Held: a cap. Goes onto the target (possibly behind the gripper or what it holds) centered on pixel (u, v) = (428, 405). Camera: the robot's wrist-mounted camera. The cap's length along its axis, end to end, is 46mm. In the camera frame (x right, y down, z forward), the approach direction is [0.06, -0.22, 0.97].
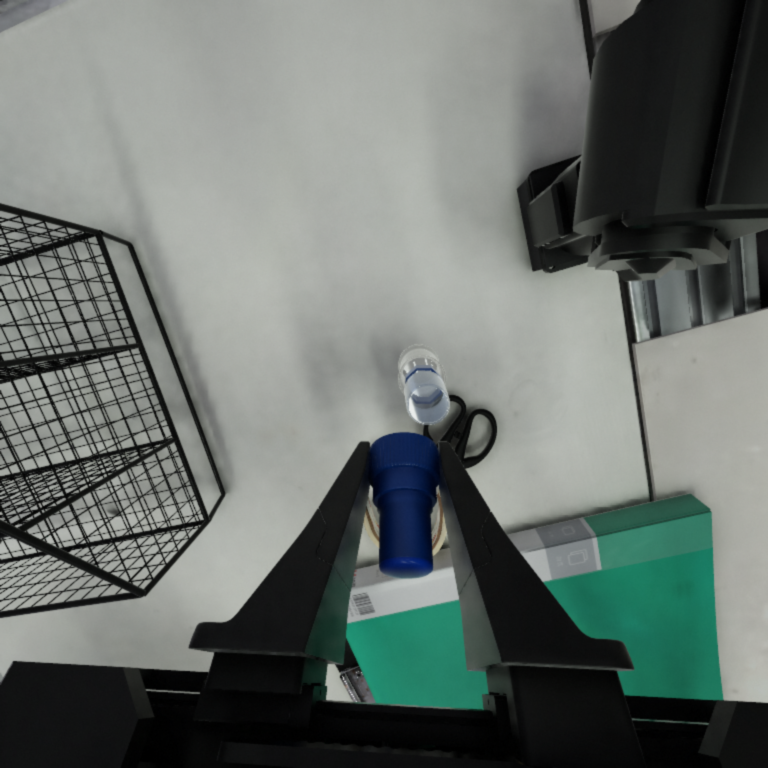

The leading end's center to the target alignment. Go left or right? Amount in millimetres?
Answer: 13 mm right
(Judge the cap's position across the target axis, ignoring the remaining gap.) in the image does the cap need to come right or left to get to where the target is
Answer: right
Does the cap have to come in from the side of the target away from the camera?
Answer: Yes
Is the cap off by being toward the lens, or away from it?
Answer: Away from the lens, 11 mm.
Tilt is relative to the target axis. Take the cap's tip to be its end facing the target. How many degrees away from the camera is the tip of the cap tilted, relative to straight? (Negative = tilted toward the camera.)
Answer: -33°
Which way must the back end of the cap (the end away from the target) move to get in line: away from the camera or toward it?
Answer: Toward it
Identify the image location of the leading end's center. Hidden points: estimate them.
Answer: (403, 451)
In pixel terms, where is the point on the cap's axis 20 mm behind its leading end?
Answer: (404, 497)
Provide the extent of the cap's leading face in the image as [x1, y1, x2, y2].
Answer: [369, 431, 437, 468]
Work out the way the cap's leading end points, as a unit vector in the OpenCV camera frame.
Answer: [0.02, -0.72, 0.69]
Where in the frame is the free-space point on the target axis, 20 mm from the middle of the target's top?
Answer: (431, 418)
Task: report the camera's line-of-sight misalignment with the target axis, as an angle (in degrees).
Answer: 17
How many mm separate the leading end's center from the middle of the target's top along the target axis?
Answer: 25 mm
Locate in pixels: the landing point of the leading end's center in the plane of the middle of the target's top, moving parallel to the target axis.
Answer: (403, 430)
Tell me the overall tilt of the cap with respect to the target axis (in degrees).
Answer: 33
